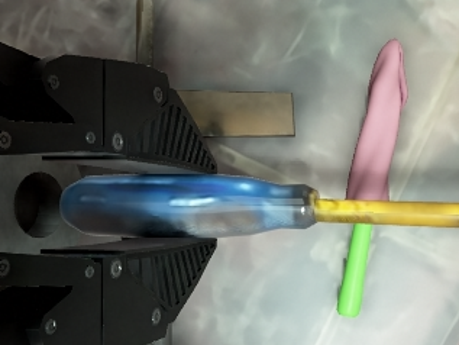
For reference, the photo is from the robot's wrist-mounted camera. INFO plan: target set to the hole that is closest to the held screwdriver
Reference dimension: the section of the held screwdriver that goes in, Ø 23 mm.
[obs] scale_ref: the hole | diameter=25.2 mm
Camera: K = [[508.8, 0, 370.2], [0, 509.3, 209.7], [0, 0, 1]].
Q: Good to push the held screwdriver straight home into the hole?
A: Not yet. Swing the held screwdriver's back end 2° toward the viewer, pivoting on its leading end. Move the held screwdriver 4 mm toward the viewer. Then guide it straight in.

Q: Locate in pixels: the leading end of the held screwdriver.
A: (70, 205)

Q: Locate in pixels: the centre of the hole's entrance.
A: (40, 204)

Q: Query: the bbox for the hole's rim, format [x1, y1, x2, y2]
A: [13, 171, 64, 238]

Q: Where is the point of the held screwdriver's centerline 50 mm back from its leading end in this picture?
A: (194, 207)

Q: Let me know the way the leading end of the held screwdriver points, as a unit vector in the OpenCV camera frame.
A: [-1.00, -0.02, 0.08]

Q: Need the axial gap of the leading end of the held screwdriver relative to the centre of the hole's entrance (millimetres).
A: 9 mm

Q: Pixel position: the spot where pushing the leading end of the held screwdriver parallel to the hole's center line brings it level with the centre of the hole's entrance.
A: (49, 204)

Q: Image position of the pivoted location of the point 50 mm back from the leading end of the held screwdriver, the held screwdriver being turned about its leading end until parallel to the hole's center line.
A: (192, 206)
